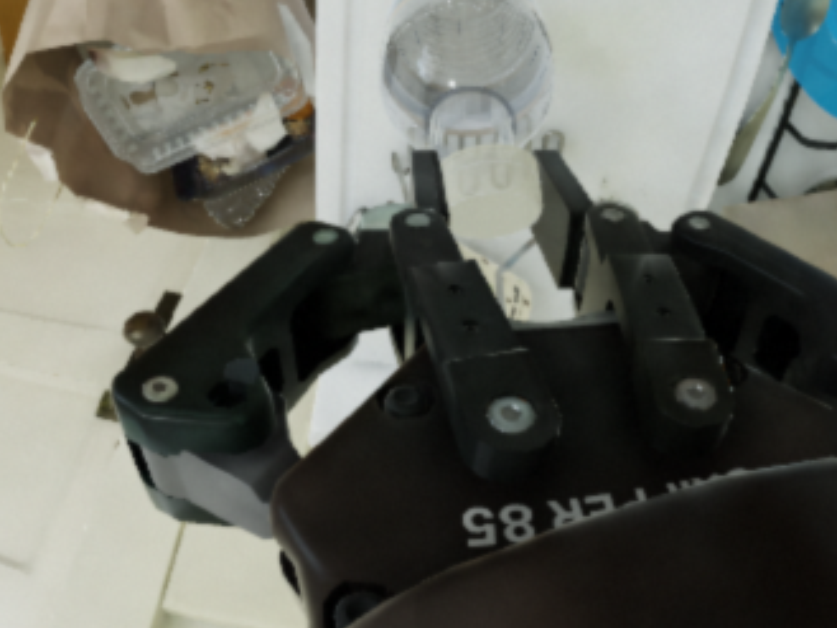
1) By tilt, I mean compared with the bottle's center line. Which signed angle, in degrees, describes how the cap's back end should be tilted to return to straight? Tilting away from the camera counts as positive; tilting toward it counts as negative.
-23°
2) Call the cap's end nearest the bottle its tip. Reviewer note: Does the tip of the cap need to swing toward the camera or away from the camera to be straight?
The tip needs to swing 23° away from the camera.
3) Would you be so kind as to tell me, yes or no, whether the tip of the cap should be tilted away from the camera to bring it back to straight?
Yes
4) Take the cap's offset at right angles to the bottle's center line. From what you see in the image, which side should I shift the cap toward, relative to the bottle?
The left
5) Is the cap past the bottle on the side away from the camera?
No
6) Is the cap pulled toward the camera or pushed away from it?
pulled
